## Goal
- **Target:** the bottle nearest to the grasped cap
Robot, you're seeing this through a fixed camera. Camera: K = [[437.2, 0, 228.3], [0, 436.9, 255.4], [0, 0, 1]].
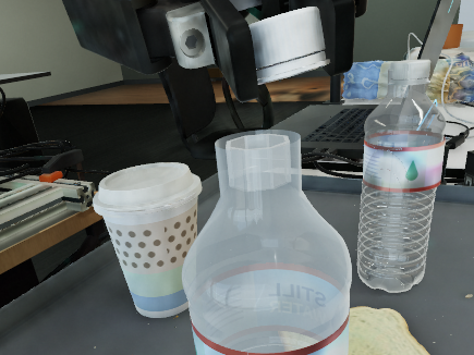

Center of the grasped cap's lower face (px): (287, 75)
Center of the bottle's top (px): (257, 141)
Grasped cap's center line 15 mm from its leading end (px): (277, 24)
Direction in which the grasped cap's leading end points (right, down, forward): [0.26, 0.89, 0.38]
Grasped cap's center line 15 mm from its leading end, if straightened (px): (285, 22)
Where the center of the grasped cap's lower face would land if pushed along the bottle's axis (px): (289, 132)
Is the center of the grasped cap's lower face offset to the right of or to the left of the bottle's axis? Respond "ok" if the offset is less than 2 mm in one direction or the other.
Right
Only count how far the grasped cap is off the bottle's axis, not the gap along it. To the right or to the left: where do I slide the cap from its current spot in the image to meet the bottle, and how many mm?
To the left, 11 mm
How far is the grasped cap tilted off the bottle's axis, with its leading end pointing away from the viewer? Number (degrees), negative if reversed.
-4
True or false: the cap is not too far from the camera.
False
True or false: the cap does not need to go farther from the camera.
True
